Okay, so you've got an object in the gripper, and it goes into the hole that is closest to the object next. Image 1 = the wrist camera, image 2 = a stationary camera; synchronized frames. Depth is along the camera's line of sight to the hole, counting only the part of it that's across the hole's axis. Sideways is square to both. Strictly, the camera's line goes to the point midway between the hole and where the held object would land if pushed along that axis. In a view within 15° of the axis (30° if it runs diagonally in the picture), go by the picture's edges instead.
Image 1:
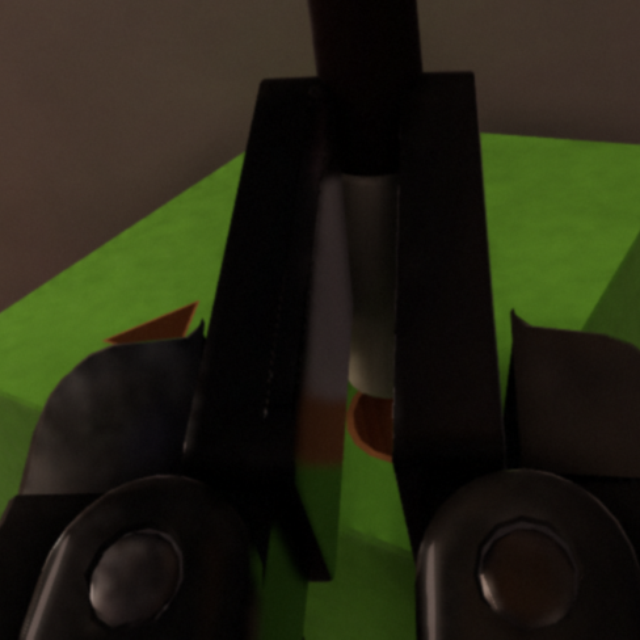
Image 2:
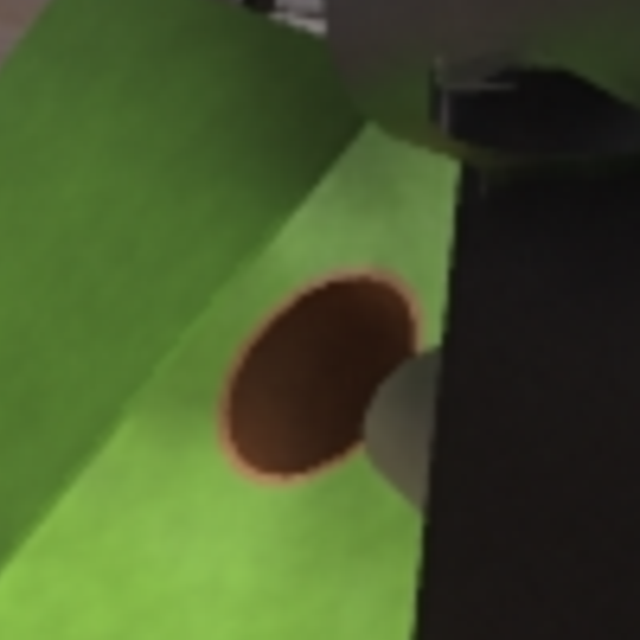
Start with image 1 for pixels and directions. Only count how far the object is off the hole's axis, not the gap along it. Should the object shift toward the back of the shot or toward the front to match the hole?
Toward the back

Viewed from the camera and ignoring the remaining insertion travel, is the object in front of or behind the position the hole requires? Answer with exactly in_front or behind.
in_front

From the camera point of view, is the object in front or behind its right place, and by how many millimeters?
In front, 1.5 mm

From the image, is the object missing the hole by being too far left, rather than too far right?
Yes

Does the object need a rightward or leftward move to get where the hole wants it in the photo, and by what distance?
Rightward, 2.3 mm

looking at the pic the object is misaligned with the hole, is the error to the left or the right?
to the left

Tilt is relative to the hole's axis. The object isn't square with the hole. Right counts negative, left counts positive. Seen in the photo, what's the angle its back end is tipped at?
-7°

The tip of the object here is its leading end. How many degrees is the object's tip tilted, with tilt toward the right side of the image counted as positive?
-7°

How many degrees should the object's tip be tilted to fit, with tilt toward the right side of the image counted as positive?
7°
